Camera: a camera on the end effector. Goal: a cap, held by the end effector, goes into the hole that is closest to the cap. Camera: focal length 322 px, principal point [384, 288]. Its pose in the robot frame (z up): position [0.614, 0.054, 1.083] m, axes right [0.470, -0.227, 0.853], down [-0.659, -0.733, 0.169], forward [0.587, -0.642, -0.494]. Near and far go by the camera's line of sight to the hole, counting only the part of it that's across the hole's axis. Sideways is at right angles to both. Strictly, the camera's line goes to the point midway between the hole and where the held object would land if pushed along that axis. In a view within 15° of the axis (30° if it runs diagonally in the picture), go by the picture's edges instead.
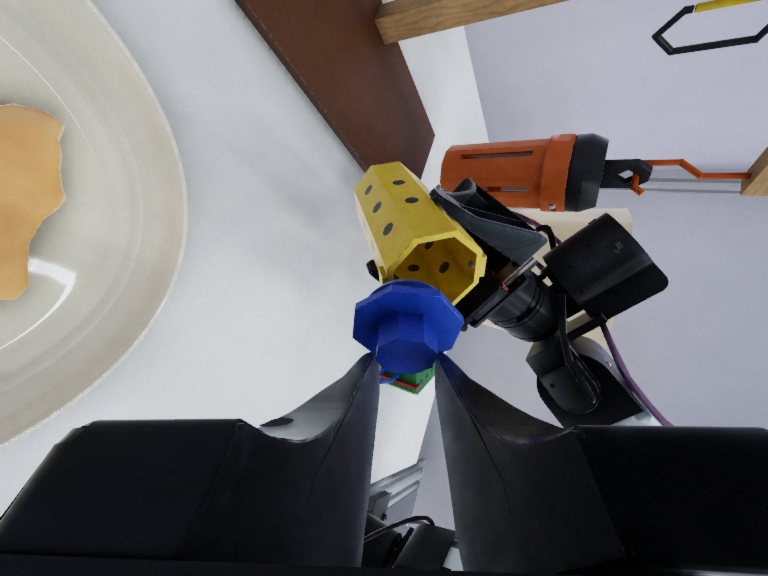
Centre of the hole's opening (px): [435, 277]
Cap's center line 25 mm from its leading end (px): [406, 349]
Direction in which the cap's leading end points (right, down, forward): [0.05, -0.69, 0.72]
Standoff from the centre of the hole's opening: 0.60 cm
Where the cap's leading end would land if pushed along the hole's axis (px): [402, 297]
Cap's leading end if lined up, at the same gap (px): [439, 284]
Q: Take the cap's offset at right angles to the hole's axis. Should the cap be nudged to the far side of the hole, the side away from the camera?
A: No
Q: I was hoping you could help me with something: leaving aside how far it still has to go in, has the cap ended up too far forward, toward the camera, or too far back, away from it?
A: back
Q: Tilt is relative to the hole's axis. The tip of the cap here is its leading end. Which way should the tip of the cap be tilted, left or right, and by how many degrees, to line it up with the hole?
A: Left, 16 degrees
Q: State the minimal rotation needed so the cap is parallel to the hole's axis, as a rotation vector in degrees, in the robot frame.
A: [-1, 16, -1]
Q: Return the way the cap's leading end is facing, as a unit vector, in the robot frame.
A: [0.90, 0.03, -0.43]
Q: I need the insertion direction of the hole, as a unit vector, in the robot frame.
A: [0.74, 0.00, -0.67]
